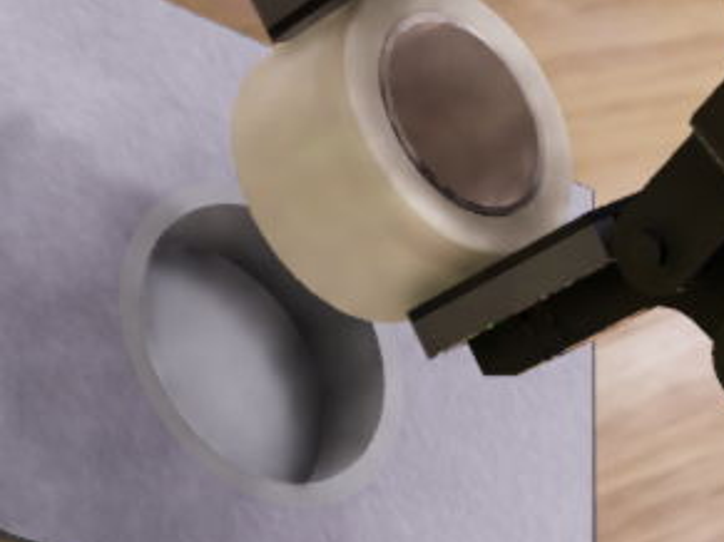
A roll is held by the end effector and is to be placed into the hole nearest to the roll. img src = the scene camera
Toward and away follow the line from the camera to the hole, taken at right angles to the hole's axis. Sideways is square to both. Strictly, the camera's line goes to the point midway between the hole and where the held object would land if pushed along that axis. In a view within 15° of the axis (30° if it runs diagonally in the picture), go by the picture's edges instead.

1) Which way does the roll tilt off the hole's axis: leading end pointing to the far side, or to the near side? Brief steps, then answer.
Leading end at [344, 185]
20 mm back along its center line: [448, 122]
If it were straight, that would be at [439, 122]
The difference has a component of 7.7 px to the far side
At about 5.18 px/mm, that's 7.7 / 5.18 = 1.5 mm
Its rear end leans asin(1.5 / 20) = 4° that way, so its leading end points to the near side
Final answer: Near side
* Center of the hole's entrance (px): [265, 342]
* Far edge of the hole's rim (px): [352, 284]
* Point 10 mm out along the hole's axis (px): [310, 314]
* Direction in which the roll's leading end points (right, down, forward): [-0.71, 0.40, 0.58]
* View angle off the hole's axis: 45°
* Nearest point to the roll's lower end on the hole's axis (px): [393, 261]
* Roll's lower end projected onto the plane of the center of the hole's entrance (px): [217, 268]
